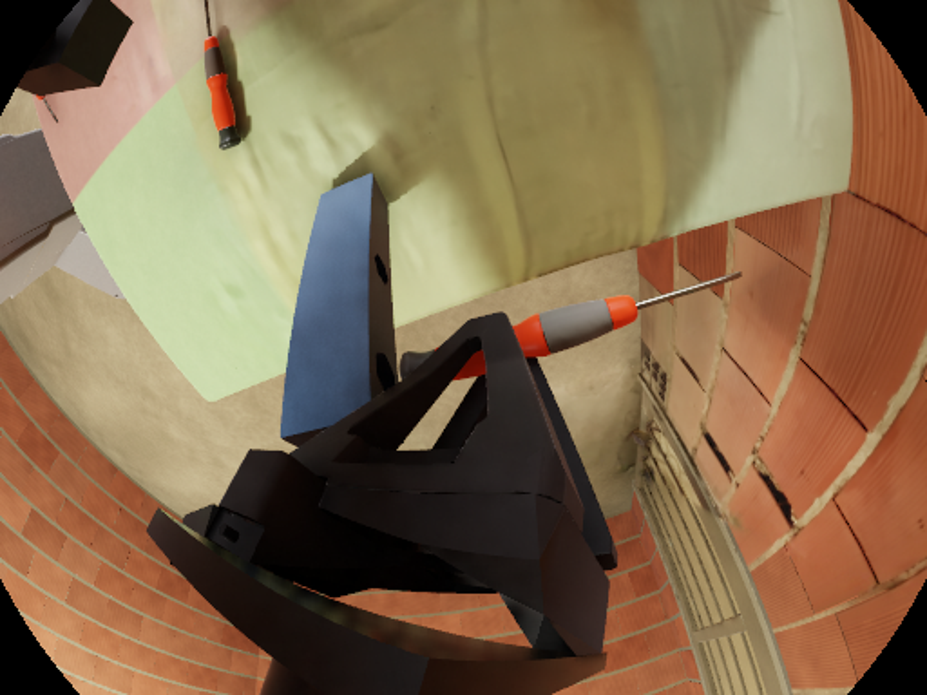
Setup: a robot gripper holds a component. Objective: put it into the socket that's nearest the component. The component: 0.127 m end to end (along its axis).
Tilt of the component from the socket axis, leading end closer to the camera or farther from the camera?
farther

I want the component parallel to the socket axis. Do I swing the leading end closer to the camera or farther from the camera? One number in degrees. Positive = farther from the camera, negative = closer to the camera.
-12

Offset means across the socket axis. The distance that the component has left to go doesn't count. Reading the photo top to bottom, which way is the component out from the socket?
Toward the bottom

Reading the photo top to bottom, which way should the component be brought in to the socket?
Toward the top
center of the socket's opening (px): (386, 374)
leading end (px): (406, 374)
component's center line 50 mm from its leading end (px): (536, 336)
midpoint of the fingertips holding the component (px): (501, 334)
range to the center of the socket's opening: 13.7 cm
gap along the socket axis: 8 mm
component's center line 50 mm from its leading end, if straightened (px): (536, 336)
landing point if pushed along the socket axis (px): (387, 380)
